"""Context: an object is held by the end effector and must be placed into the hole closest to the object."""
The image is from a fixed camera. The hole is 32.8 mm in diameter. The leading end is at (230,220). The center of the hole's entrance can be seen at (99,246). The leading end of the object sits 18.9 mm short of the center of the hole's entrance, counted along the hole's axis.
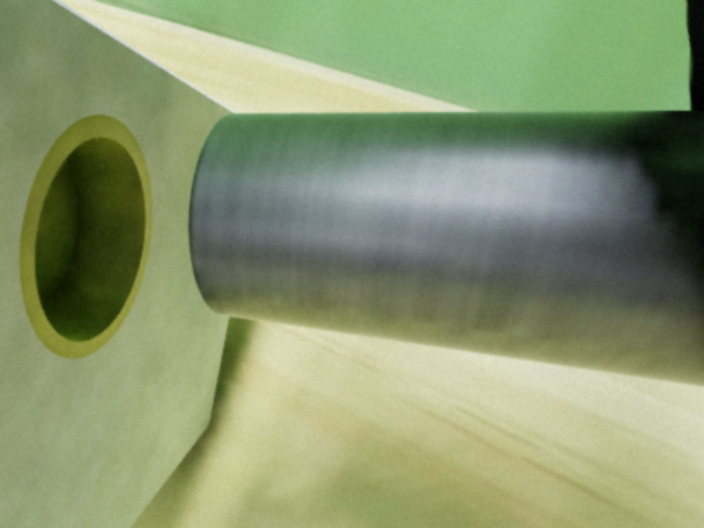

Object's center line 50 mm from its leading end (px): (572,246)
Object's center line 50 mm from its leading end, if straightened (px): (543,291)
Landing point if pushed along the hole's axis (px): (129,197)
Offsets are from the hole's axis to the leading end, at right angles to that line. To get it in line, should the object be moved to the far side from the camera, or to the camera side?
To the camera side, 7.6 mm.
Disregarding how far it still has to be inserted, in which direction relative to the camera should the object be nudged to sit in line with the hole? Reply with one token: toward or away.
toward
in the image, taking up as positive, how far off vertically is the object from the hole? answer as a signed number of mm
+8.9 mm
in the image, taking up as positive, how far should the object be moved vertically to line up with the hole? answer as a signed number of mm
-8.9 mm
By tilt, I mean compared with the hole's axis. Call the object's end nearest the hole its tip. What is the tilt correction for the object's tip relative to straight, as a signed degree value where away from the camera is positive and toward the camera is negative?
-8°
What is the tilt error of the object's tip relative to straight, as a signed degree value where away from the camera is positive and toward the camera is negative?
+8°
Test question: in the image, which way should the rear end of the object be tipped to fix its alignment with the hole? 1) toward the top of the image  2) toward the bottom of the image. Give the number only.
2
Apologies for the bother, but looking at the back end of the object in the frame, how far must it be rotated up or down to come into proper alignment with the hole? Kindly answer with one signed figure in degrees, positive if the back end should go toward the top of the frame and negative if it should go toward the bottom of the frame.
-7°
